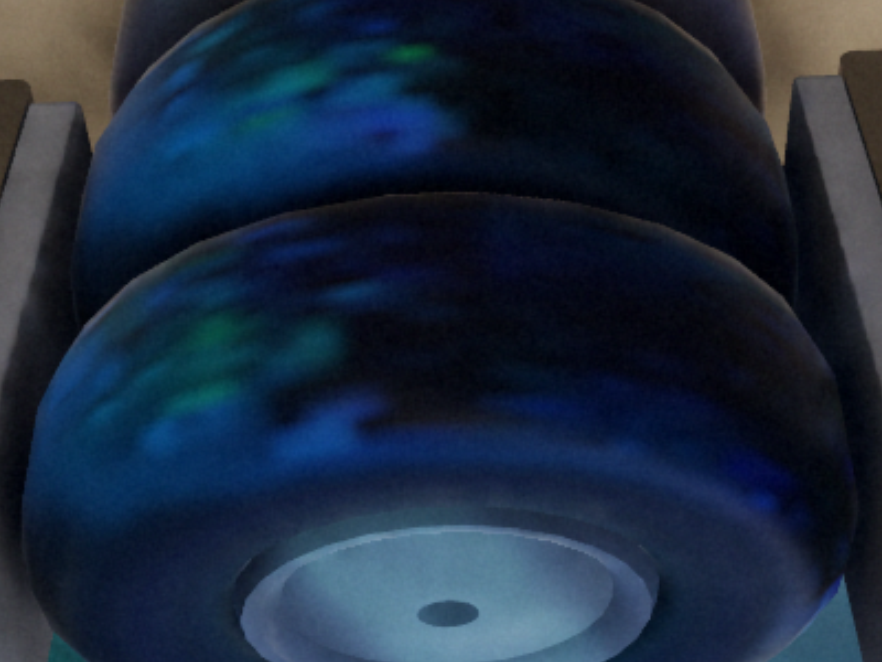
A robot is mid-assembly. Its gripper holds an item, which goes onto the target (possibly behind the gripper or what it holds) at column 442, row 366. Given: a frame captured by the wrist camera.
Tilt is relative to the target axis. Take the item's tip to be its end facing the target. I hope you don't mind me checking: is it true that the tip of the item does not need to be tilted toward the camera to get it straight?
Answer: Yes
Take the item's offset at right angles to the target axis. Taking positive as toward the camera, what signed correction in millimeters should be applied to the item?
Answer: -1.5 mm
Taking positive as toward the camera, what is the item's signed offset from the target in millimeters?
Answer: +1.5 mm
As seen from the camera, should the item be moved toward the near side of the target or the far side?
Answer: far
